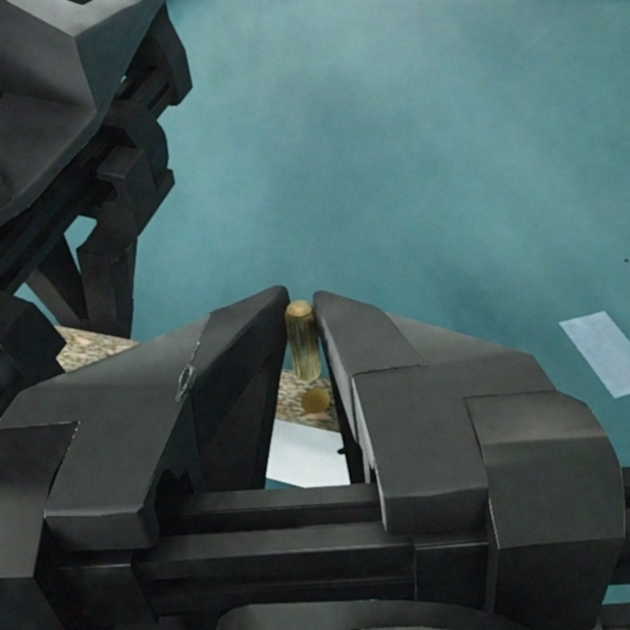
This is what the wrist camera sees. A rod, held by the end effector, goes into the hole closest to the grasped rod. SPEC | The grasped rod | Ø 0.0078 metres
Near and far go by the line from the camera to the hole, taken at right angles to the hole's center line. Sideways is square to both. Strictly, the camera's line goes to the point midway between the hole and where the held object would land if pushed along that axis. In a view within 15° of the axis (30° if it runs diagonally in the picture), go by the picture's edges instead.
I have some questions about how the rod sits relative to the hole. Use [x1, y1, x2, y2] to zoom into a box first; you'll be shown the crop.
[220, 280, 380, 440]
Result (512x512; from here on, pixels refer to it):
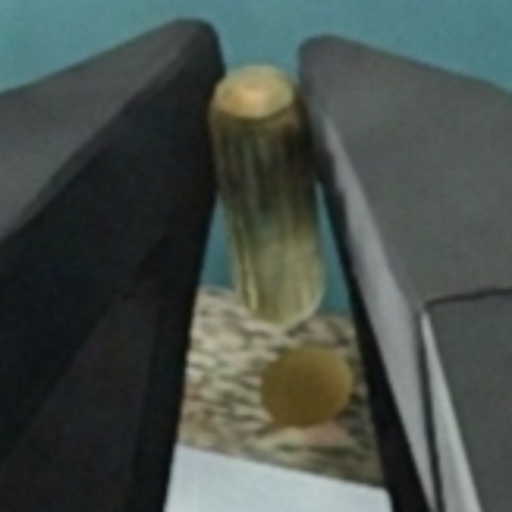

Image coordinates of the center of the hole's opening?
(305, 386)

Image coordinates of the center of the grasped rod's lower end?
(282, 300)

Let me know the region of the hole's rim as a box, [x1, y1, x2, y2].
[258, 345, 351, 428]

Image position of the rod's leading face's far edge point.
(269, 271)

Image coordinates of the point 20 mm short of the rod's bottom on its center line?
(260, 133)

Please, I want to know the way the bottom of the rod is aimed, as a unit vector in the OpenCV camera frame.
[0.08, 0.72, 0.68]

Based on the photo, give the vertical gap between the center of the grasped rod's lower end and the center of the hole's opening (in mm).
3.9 mm

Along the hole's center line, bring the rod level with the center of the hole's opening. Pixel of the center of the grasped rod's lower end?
(292, 323)

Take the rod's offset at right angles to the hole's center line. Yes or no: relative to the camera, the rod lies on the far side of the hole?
Yes

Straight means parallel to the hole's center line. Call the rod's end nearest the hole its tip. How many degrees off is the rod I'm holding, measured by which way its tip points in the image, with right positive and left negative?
-10°

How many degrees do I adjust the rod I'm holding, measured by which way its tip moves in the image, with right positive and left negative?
10°

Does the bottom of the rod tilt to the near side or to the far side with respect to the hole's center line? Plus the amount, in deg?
near side, 6 deg

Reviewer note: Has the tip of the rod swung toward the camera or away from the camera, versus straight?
The tip has swung 6° toward the camera.
